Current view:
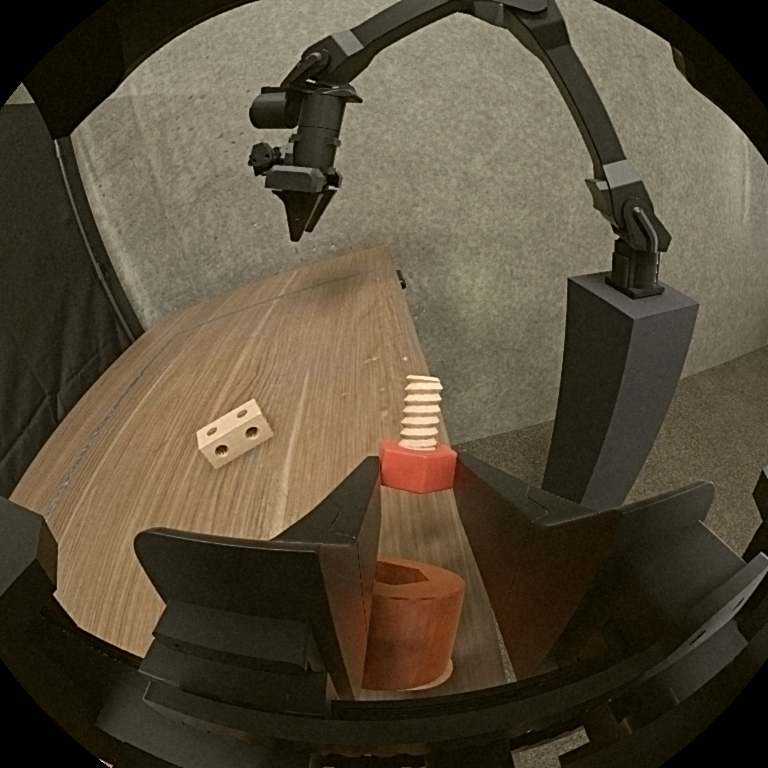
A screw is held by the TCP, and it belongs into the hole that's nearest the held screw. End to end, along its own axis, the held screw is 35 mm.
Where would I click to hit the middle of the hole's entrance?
(385, 571)
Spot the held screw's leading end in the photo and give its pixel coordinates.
(413, 481)
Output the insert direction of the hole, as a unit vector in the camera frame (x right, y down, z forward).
[-0.15, 0.94, -0.31]
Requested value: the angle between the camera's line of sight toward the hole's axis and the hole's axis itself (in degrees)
76°
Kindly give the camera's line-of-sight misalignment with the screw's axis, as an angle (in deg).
74°
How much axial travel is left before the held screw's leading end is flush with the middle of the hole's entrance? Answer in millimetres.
33.7 mm
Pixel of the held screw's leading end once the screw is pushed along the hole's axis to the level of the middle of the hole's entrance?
(398, 577)
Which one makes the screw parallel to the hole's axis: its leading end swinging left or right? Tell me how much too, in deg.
Left, 1°
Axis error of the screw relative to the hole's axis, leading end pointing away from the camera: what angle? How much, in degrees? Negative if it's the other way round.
18
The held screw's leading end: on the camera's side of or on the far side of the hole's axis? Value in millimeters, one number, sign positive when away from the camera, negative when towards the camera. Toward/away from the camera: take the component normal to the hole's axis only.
-5.6
